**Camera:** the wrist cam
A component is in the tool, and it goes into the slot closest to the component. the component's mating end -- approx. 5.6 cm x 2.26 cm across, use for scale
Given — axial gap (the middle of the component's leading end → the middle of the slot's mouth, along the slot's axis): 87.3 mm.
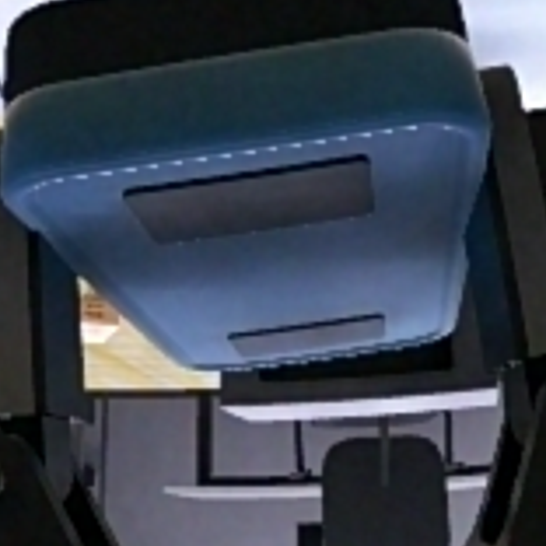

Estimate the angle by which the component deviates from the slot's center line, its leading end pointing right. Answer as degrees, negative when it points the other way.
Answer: -5
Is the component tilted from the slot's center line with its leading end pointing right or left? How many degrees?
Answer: 5° left
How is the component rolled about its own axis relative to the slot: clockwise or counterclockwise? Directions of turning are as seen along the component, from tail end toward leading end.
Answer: Counterclockwise
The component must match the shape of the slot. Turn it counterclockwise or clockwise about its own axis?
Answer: Clockwise
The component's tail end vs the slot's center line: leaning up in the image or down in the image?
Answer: Up
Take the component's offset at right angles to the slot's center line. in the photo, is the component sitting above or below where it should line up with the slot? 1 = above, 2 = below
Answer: 2
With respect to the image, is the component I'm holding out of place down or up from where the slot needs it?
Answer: down
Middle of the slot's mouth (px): (354, 338)
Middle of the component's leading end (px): (312, 309)
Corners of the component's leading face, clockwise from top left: (200, 272), (412, 241), (429, 343), (208, 374)
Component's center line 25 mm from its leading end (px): (300, 276)
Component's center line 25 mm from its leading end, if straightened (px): (289, 281)
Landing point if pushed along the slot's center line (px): (363, 370)
